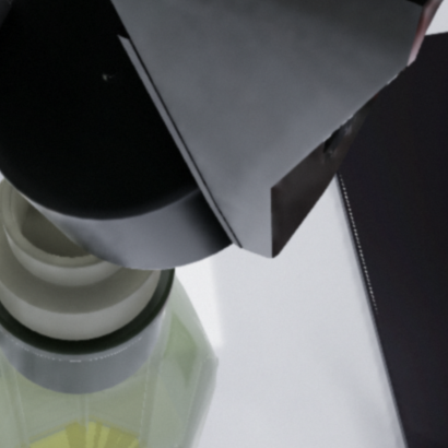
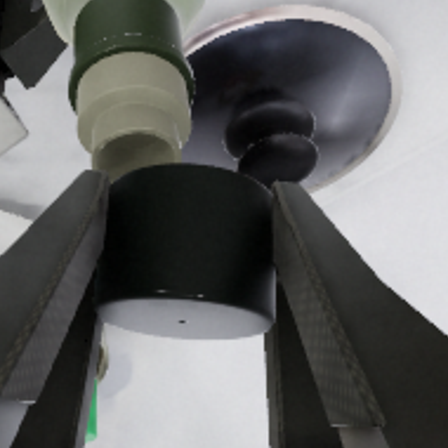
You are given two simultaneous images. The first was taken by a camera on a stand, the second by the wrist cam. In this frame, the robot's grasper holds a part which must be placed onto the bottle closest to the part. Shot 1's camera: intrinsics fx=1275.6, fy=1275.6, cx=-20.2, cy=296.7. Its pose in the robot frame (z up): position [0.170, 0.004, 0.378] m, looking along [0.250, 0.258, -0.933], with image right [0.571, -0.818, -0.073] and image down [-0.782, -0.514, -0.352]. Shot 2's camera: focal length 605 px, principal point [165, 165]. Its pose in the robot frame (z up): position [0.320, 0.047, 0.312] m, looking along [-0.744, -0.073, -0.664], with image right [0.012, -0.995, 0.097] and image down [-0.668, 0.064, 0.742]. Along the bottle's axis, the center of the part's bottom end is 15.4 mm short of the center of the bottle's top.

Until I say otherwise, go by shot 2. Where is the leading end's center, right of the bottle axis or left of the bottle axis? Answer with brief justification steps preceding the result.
Leading end at [190, 200], bottle at [137, 161]
Gap along the axis ≈ 15.4 mm
Pushed straight on, it lands at [180, 140]
Its miss has a component of 45.7 px right
Scale that way ≈ 4.95 px/mm
Offset = 45.7 / 4.95 = 9.2 mm
=> Right

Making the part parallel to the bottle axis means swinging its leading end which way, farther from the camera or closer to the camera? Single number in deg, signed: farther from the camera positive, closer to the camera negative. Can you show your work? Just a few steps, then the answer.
If it were straight, the part would be seen about 52° from end-on
It's seen about 66° from end-on
Its back end leans 66 - 52 = 14° farther from the camera, so its leading end points closer to the camera
=> 14

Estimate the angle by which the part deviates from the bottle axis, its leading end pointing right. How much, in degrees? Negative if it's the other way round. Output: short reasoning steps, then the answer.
Leading end at [190, 200]
20 mm back along its center line: [183, 310]
If it were straight, that would be at [205, 298]
The difference has a component of 23.2 px left
At about 6.1 px/mm, that's 23.2 / 6.1 = 3.8 mm
Its back end leans asin(3.8 / 20) = 11° that way, so its leading end points right
=> 11

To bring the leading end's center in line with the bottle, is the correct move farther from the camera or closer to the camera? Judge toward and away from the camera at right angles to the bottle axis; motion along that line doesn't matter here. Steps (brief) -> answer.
Shot 2: leading end at [190, 200], bottle at [137, 161]
Shot 1: leading end at [160, 145], bottle at [72, 199]
Let g be the gap along the axis, d the offset away from shot 2's camera, and s the offset to the right in shot 2
s ≈ 9.2 mm
In shot 2 it looks 8.0 mm out along the axis: 0.74 g + 0.67 d - 0.03 s = 8.0
In shot 1 it looks 6.1 mm out along the axis: 0.42 g - 0.79 d - 0.44 s = 6.1
Solving: g = 15.4 mm, d = -4.7 mm
=> Farther
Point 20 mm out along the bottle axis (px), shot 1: [71, 125]
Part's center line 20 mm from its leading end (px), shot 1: [116, 80]
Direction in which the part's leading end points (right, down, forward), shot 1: [0.35, 0.22, 0.91]
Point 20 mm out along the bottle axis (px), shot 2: [144, 242]
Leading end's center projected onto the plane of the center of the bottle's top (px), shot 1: [153, 201]
